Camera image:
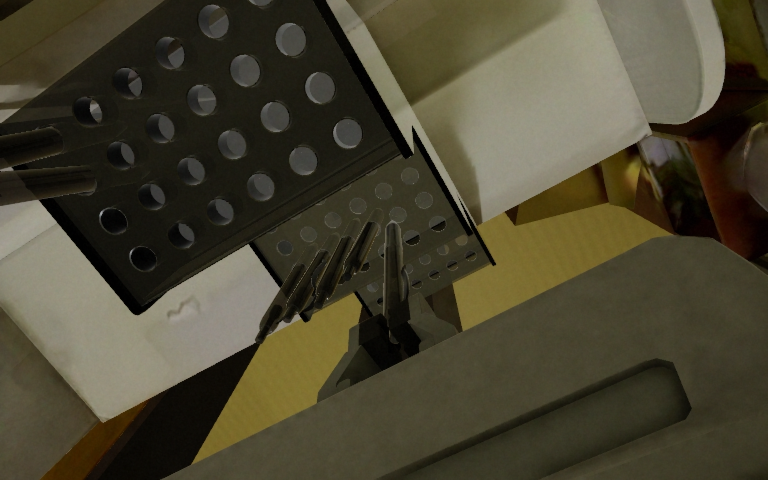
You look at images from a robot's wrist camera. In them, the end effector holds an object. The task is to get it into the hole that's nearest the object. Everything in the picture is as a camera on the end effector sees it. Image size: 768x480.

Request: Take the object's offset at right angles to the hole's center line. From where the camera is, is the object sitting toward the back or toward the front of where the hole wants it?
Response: back

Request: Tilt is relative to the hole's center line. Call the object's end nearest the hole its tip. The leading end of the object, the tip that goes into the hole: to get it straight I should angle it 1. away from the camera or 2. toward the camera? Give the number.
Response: 1

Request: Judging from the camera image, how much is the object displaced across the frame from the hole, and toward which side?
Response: 3.0 mm toward the left

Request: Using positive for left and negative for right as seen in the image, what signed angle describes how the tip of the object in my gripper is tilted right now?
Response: 3°
